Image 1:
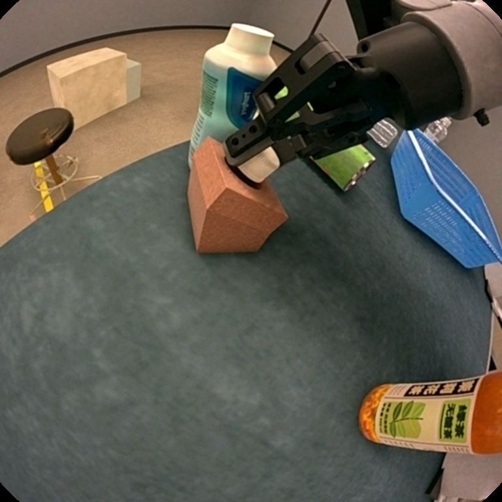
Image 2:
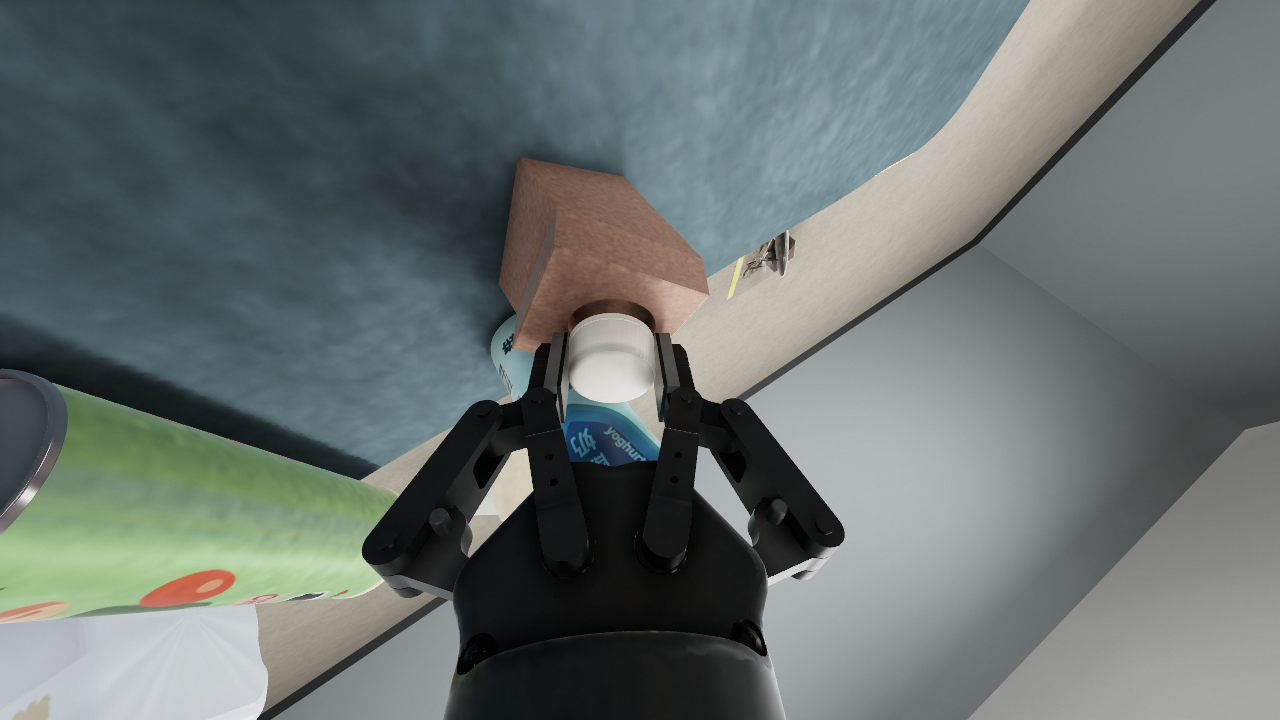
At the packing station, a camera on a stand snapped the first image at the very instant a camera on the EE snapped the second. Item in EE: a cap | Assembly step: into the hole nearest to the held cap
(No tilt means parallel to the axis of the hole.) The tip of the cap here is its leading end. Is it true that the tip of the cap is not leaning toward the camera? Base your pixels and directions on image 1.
Yes
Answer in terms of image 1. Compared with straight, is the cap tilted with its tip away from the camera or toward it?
It's tilted with its tip away from the camera.
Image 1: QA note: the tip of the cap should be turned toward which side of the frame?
Right
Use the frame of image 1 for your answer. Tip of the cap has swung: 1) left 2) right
1
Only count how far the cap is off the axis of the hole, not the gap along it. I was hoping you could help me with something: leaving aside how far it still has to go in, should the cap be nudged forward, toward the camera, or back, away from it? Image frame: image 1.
forward
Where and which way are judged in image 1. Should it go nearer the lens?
Yes
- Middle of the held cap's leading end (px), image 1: (245, 163)
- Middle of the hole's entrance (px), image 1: (243, 171)
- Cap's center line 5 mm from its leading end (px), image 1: (250, 159)
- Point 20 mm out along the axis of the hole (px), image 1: (260, 155)
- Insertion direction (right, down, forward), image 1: [-0.66, 0.56, 0.49]
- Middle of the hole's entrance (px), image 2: (612, 328)
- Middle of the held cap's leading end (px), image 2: (611, 344)
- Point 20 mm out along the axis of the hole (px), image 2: (612, 363)
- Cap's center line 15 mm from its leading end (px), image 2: (611, 368)
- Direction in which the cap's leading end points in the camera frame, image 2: [-0.05, -0.76, 0.65]
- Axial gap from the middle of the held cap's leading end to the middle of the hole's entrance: 6 mm
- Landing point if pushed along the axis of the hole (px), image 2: (611, 333)
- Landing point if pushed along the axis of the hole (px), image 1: (241, 168)
